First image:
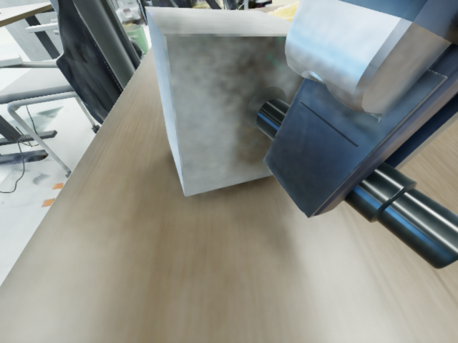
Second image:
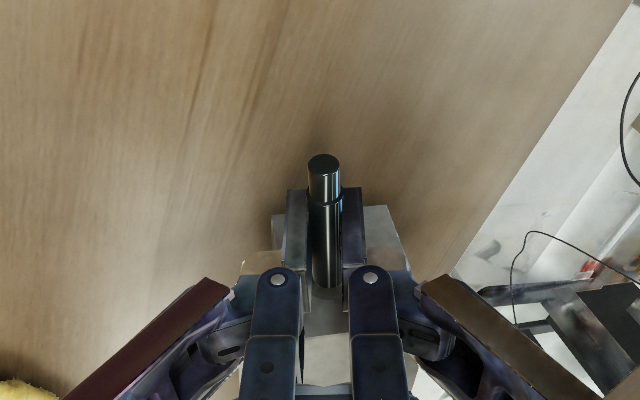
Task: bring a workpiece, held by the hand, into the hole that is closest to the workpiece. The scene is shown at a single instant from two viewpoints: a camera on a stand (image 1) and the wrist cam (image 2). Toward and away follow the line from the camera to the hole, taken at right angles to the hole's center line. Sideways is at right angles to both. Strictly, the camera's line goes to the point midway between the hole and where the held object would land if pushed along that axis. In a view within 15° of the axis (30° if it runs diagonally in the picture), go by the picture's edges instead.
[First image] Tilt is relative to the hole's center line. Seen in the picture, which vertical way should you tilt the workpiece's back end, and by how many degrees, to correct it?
Down, 6°
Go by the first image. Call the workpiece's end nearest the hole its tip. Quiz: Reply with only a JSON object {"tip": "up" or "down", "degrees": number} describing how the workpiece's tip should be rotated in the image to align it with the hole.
{"tip": "up", "degrees": 6}
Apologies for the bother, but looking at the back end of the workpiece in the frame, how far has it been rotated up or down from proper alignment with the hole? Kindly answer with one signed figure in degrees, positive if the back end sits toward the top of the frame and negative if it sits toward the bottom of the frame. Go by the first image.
+6°
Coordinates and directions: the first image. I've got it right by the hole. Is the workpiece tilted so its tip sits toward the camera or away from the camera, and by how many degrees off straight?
Tip toward the camera, 2°
